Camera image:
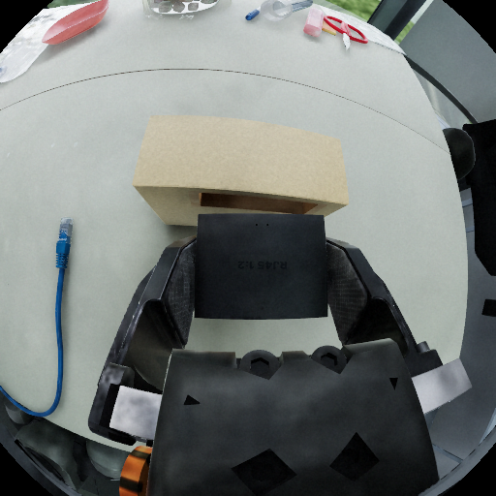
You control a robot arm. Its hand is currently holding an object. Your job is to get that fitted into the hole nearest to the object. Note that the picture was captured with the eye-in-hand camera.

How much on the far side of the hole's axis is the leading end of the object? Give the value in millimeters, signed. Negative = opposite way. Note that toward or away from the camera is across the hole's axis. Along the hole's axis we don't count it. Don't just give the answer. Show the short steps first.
Leading end at (260, 219), hole at (257, 204)
Gap along the axis ≈ 8.7 mm
Pushed straight in, it lands at (261, 202)
Its miss has a component of 1.8 px nearer to the camera
Scale that way ≈ 0.68 px/mm
Offset = 1.8 / 0.68 = 2.6 mm
=> -2.6

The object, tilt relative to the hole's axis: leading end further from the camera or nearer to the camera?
further

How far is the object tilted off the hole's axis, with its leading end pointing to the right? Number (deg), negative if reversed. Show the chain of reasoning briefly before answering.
Leading end at (260, 219)
30 mm back along its center line: (261, 284)
If it were straight, that would be at (259, 284)
The difference has a component of 1.9 px to the right
At about 2.23 px/mm, that's 1.9 / 2.23 = 0.9 mm
Its rear end leans asin(0.9 / 30) = 2° that way, so its leading end points to the left
=> -2

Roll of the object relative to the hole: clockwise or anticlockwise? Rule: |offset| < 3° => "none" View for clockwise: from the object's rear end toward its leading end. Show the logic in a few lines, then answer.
Across its leading end, its midline runs from (201, 220) to (318, 221)
Matched to the hole, that would run from (200, 216) to (314, 224)
So it's rolled about 10° anticlockwise
=> anticlockwise

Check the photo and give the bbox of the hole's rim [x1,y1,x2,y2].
[198, 192, 318, 214]

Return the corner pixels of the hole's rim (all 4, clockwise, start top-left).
(198, 192), (318, 204), (302, 214), (200, 206)

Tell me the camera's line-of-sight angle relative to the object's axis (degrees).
72°

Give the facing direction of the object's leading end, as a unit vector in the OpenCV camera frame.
[0.01, -0.98, 0.19]

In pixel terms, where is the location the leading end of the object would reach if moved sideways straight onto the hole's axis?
(257, 221)
